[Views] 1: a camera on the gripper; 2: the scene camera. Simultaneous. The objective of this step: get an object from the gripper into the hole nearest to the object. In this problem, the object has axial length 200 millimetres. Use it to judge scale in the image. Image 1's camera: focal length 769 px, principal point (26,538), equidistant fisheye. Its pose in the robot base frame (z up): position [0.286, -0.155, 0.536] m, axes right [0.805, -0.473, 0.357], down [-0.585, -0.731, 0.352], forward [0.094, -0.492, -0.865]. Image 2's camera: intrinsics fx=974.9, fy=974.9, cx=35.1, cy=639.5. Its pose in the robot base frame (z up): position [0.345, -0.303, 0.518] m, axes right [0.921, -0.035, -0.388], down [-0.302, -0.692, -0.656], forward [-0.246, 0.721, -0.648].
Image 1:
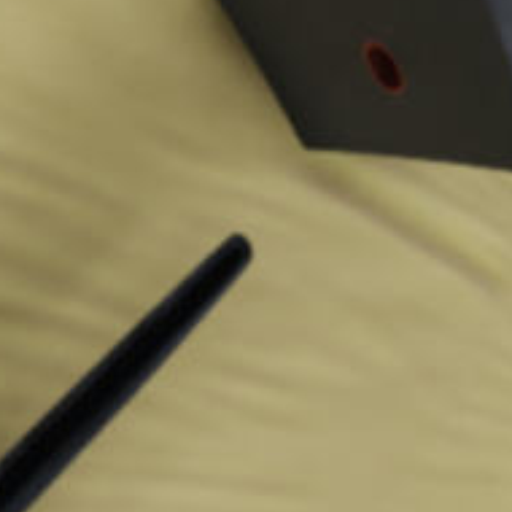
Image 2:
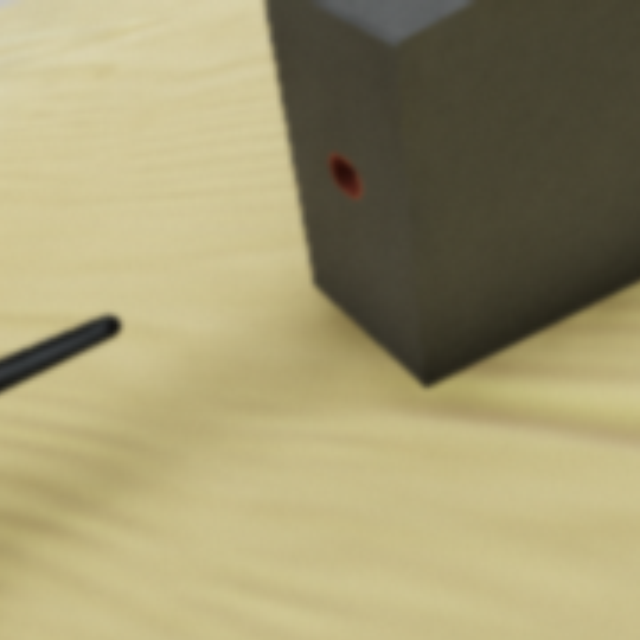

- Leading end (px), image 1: (247,242)
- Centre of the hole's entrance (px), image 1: (383,67)
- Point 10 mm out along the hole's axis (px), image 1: (345,104)
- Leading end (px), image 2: (119,321)
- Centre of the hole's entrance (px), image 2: (345,176)
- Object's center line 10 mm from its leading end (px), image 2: (48,352)
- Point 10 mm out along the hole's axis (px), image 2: (275,213)
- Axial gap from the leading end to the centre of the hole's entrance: 34 mm
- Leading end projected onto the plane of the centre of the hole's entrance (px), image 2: (363,193)
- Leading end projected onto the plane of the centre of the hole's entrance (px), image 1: (392,94)
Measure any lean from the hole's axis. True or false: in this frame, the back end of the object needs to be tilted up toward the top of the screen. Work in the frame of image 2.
False
